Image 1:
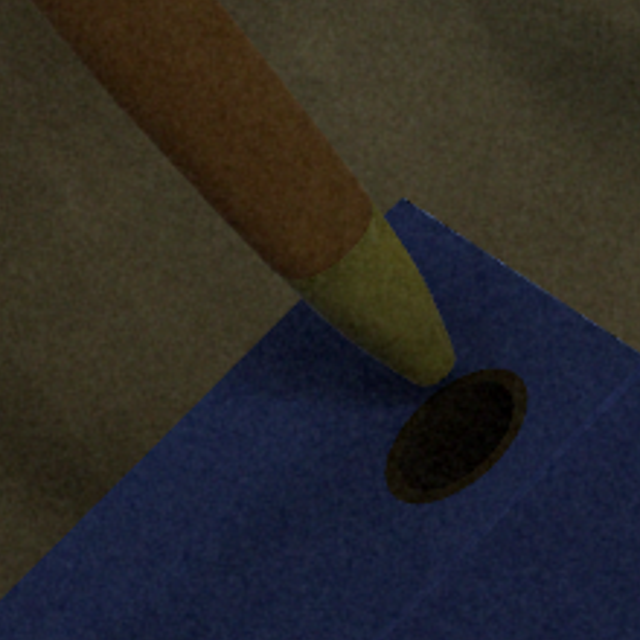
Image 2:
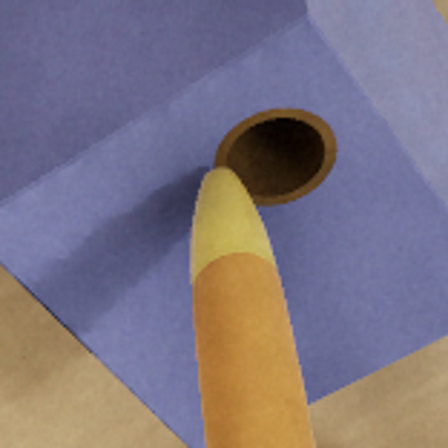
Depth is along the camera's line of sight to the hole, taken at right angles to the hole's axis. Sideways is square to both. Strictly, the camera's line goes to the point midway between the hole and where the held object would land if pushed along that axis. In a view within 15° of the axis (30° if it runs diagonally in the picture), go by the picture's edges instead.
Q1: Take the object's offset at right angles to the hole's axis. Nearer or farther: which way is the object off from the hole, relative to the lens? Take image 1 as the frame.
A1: Farther
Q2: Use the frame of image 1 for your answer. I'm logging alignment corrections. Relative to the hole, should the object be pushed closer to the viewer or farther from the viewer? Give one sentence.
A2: It should be pushed closer to the viewer.
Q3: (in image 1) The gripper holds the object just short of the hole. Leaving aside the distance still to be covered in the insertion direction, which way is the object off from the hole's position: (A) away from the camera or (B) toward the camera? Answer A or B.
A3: A
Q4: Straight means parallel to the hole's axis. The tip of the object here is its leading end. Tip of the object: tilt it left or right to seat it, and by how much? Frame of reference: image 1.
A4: Right by 2°
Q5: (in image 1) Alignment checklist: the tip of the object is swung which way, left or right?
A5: left
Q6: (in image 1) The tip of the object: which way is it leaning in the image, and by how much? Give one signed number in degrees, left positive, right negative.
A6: 2°
